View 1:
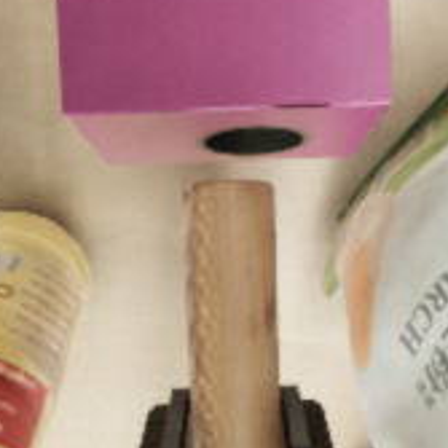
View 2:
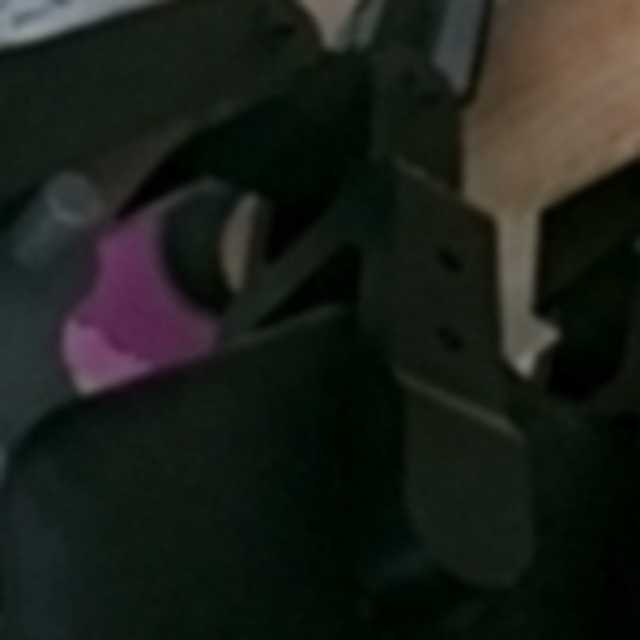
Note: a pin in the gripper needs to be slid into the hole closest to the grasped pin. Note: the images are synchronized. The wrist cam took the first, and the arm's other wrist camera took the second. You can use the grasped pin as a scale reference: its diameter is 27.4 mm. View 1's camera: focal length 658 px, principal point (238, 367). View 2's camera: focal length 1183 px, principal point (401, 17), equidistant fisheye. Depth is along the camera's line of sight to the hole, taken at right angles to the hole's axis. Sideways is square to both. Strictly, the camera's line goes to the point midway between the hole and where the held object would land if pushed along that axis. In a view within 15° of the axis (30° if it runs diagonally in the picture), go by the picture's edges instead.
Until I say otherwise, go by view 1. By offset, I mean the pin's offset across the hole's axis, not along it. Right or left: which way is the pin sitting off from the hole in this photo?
left
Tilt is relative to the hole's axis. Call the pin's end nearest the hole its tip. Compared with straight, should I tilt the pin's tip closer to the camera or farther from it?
Farther from the camera.
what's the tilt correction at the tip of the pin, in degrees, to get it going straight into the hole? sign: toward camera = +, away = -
-4°
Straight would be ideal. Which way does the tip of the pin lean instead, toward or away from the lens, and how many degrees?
Toward the lens, 4°
